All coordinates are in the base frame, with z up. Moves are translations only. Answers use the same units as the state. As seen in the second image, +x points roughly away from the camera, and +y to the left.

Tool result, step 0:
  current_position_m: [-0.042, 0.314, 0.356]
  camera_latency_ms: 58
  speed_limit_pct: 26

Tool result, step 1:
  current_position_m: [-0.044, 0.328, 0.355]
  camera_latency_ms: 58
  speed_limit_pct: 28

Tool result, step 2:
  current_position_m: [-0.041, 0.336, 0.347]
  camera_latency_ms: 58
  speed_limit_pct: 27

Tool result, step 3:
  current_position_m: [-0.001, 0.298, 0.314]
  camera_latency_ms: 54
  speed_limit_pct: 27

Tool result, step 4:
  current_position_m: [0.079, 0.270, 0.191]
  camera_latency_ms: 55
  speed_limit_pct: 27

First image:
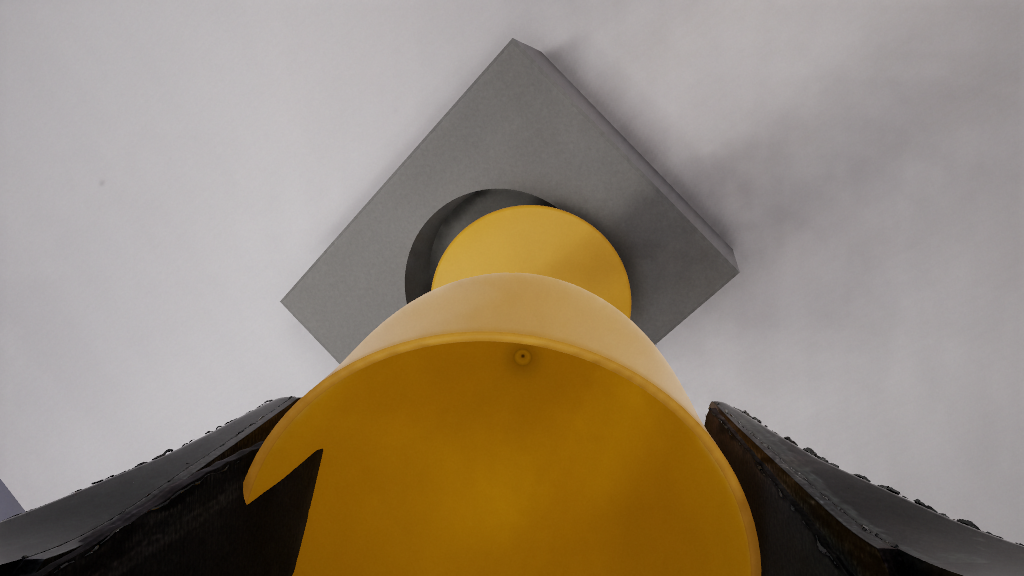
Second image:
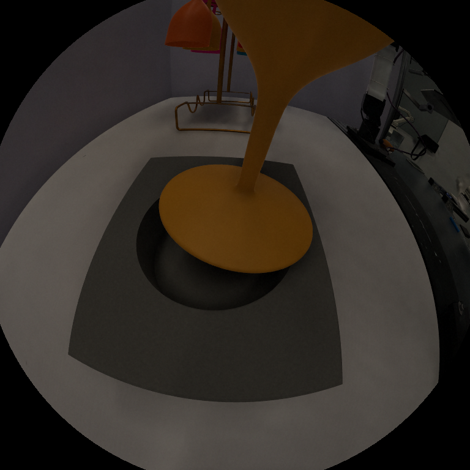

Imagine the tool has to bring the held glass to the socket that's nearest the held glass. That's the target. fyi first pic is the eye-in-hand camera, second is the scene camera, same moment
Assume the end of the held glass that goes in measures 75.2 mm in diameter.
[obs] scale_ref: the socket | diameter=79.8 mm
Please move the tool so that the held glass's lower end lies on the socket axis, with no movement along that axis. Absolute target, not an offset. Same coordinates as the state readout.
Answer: [0.070, 0.281, 0.191]

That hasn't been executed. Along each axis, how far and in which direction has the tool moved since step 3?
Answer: [0.080, -0.028, -0.123]

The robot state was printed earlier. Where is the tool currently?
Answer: [0.079, 0.270, 0.191]
